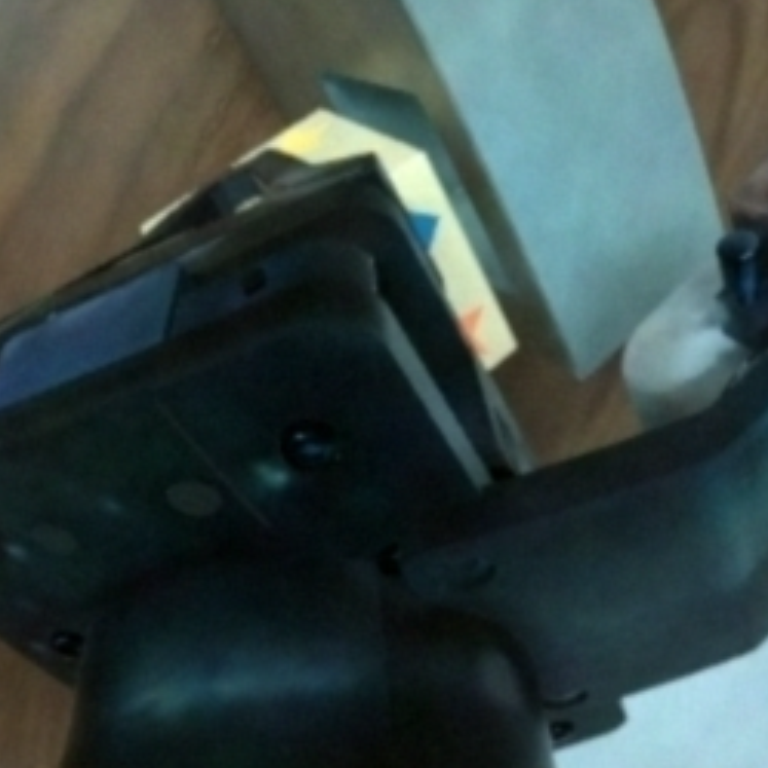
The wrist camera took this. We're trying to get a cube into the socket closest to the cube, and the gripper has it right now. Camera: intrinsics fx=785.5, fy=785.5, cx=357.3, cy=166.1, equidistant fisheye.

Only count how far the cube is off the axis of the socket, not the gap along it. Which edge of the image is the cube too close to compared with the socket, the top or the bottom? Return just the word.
bottom
